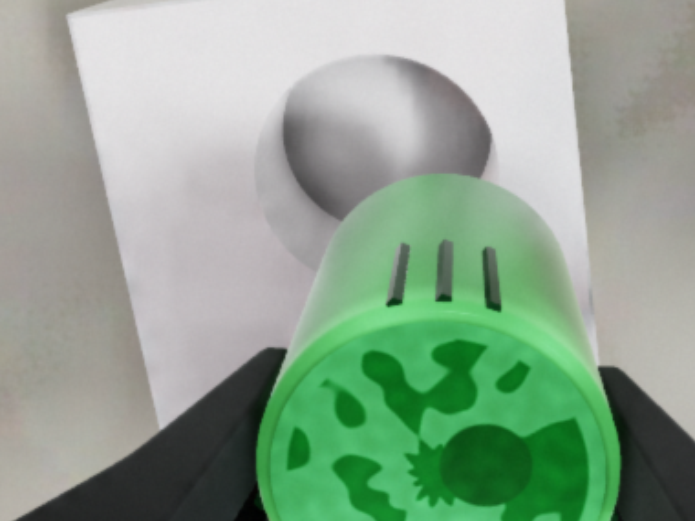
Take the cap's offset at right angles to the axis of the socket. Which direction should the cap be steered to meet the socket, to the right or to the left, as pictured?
It should be steered to the left.
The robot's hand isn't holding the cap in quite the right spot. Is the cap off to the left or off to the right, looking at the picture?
It's off to the right.
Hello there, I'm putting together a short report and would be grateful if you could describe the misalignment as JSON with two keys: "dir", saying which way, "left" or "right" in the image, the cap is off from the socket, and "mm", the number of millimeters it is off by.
{"dir": "right", "mm": 12.4}
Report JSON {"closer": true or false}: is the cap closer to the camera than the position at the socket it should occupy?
{"closer": false}
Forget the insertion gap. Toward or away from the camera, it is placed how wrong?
Too far away from the camera
